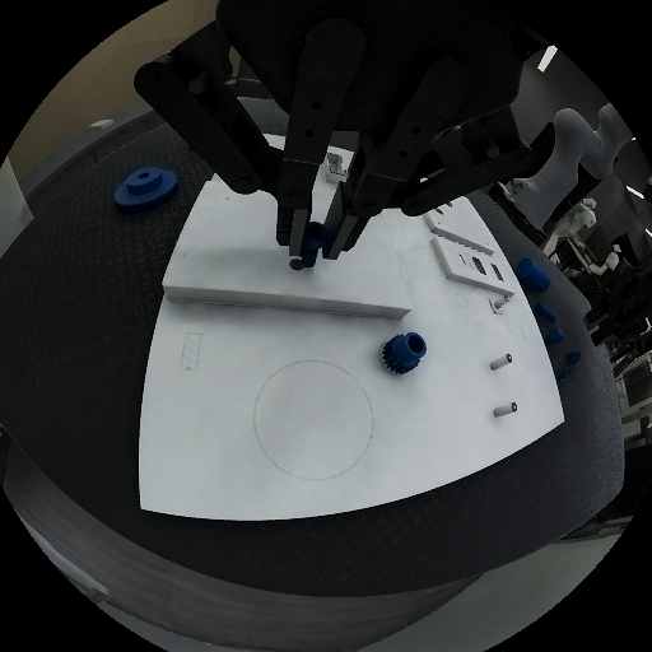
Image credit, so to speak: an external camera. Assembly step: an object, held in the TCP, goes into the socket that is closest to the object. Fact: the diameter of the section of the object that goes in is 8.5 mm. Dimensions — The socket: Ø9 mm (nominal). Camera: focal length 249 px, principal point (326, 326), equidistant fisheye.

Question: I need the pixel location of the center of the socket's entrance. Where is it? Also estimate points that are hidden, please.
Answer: (297, 264)
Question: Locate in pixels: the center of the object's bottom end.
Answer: (308, 262)
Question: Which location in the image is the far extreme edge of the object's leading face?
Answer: (309, 257)
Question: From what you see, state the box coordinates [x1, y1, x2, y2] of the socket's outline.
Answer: [289, 258, 304, 270]
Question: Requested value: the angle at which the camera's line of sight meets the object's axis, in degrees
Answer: 35.7°
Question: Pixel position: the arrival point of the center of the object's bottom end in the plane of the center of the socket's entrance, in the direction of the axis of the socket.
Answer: (307, 264)
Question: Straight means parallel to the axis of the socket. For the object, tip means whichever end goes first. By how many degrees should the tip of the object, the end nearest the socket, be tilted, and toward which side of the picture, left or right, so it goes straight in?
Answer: 4.8° to the left
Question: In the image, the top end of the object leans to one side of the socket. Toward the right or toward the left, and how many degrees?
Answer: Toward the left, 4.8°
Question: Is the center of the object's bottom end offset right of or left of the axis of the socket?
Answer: right
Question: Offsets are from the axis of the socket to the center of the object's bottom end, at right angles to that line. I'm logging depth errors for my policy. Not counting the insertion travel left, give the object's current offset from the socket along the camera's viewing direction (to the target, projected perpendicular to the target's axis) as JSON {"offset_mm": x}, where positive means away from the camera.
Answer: {"offset_mm": 3.0}
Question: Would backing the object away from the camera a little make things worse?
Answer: Yes
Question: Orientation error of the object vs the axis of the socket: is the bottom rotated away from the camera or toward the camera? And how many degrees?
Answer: away, 8.6°
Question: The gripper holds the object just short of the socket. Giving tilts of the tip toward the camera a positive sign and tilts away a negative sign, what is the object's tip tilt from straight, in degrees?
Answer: -8.6°
